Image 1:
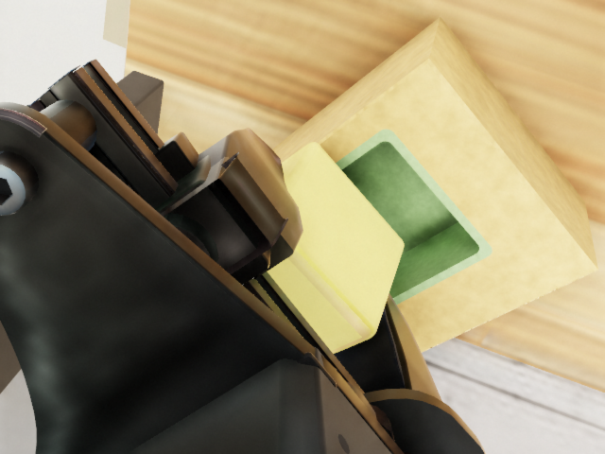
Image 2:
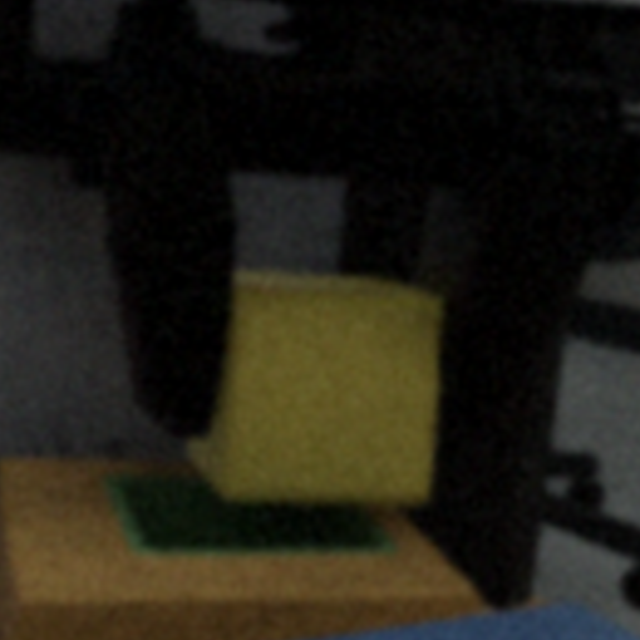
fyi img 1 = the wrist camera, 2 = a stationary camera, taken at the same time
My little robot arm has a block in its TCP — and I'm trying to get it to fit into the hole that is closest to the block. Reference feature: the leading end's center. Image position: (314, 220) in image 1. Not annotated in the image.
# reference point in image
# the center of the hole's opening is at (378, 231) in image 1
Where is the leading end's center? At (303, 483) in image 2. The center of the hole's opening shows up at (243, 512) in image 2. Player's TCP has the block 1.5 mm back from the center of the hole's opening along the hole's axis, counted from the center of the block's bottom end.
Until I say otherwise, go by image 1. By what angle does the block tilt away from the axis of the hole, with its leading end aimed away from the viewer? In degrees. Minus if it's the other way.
-3.5

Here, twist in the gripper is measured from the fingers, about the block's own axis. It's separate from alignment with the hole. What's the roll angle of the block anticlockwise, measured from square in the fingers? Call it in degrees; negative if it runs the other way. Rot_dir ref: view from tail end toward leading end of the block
6.3

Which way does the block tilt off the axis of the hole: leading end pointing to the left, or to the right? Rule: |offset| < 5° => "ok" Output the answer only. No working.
ok

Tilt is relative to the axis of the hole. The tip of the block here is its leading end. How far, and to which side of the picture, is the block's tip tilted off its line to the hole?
3.1° to the right
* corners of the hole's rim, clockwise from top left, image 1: (279, 214), (386, 138), (482, 250), (370, 310)
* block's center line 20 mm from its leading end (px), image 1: (284, 276)
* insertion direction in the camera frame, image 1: [0.25, -0.53, 0.81]
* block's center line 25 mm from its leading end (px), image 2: (316, 315)
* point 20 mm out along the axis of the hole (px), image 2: (254, 373)
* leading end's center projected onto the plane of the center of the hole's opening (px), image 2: (302, 493)
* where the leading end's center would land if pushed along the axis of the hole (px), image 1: (316, 216)

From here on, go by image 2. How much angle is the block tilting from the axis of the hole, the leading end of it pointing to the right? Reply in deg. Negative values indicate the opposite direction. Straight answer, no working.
0.4

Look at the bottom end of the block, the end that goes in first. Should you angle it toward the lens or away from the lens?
away

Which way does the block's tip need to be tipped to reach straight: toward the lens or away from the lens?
Away from the lens, by 4.6°.
